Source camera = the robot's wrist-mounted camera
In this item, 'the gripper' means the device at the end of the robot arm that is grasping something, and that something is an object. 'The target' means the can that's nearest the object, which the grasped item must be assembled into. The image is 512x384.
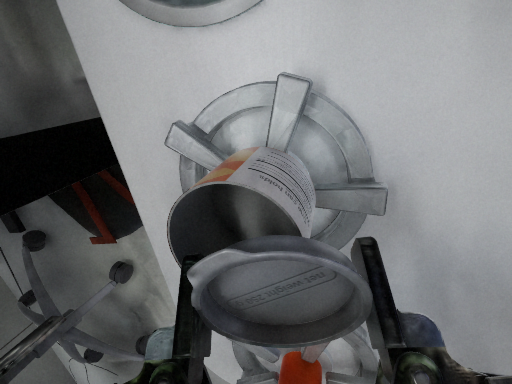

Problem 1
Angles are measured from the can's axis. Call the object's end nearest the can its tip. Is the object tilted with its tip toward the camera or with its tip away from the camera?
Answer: It's tilted 10° with its tip toward the camera.
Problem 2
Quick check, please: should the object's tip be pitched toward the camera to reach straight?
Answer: No
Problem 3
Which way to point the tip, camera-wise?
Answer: Away from the camera.
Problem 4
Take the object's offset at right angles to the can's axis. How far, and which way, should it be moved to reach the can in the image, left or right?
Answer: 24.1 mm left
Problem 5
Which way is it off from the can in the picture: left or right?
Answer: Right
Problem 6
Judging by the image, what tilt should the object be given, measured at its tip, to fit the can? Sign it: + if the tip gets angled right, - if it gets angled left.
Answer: 16°
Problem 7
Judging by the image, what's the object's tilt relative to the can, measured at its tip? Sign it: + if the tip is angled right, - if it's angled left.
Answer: -16°
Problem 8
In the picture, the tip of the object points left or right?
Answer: left
